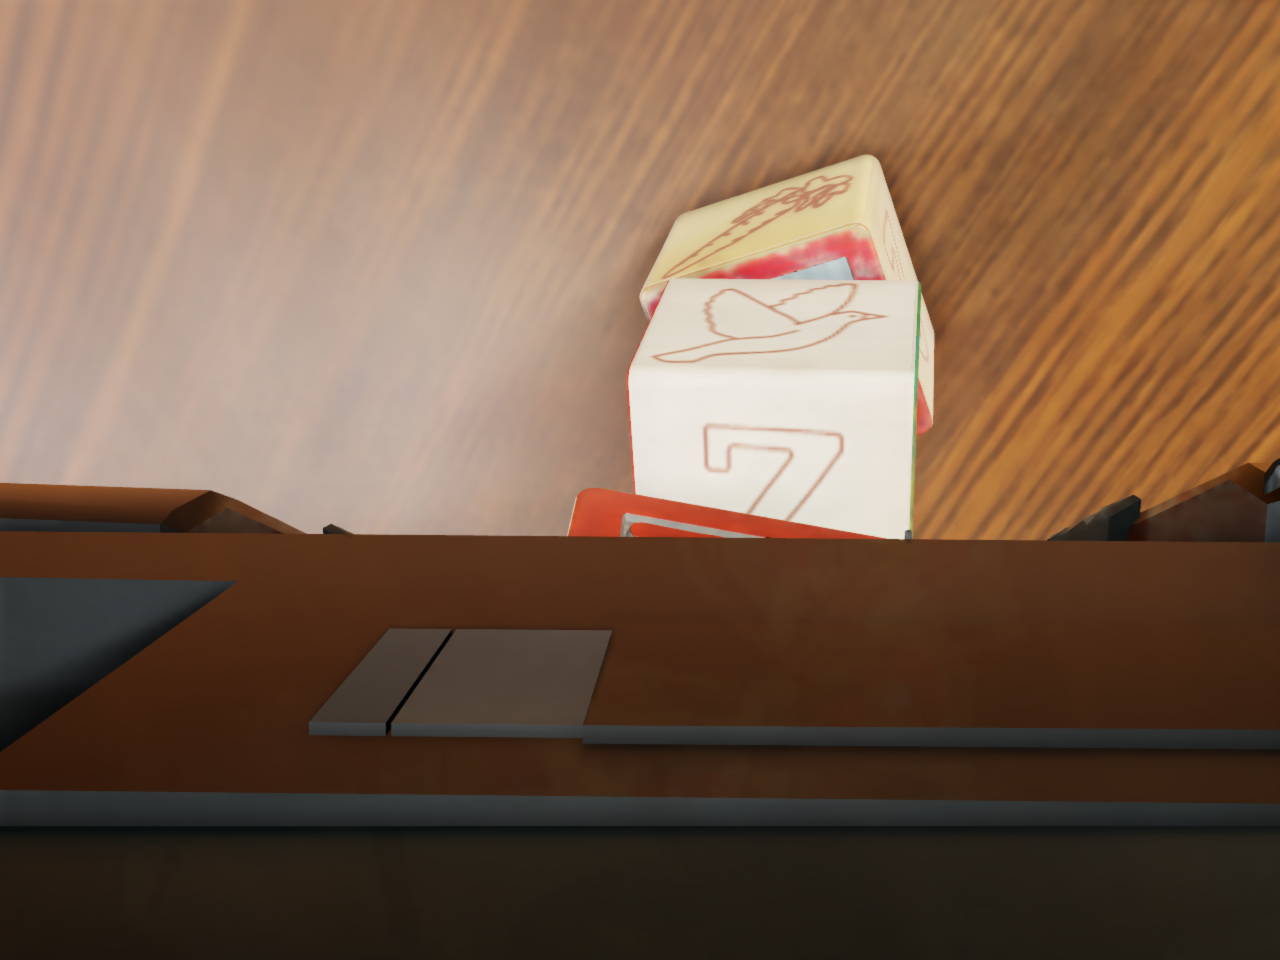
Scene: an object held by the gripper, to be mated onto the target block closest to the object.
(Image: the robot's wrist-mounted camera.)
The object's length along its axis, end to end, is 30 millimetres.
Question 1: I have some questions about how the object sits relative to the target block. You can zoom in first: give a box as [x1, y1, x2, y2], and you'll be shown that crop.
[450, 200, 1210, 960]
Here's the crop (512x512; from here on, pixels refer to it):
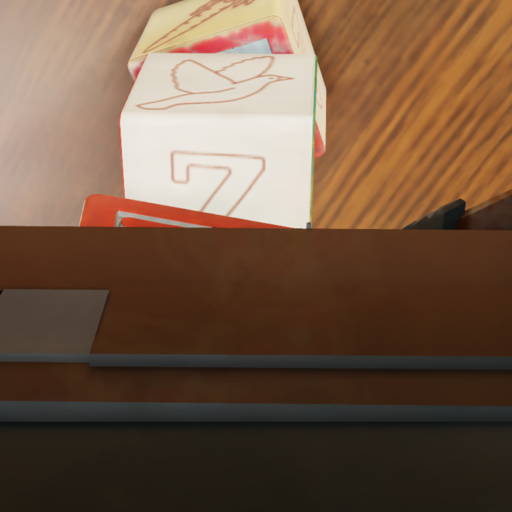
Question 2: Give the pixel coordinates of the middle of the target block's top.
(215, 201)
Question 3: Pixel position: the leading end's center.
(185, 314)
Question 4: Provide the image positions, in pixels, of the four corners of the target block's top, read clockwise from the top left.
(116, 116), (316, 120), (310, 283), (127, 274)
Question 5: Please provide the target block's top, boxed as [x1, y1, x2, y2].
[116, 116, 316, 283]
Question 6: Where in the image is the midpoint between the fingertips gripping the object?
(191, 357)
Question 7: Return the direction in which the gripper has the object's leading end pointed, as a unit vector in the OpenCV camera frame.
[0.06, -0.41, 0.91]
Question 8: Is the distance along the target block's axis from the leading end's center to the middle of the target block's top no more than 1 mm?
No
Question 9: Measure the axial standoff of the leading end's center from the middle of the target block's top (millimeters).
36
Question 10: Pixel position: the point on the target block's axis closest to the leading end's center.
(188, 333)
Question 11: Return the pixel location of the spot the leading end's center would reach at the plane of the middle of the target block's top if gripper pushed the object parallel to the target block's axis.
(214, 185)
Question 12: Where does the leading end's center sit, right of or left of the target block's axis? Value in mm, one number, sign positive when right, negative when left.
-1
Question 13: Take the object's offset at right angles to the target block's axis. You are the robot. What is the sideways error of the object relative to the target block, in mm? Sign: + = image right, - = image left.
-1 mm
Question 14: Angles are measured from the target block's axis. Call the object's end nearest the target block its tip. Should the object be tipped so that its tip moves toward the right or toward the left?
Its tip should move toward the right.
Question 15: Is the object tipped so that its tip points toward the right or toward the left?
Its tip points toward the left.
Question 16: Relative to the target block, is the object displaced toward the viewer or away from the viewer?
Toward the viewer
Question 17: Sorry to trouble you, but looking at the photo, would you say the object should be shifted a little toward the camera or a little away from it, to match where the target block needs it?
away
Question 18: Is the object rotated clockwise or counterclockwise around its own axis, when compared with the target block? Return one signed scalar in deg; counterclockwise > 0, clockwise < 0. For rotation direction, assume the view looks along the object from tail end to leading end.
-12
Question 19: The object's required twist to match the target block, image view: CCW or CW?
CCW
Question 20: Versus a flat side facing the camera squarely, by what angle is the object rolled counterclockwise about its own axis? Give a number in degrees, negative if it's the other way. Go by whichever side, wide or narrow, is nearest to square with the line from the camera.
-10
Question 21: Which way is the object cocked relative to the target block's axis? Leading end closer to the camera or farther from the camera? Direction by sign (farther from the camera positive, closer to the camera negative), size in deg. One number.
5
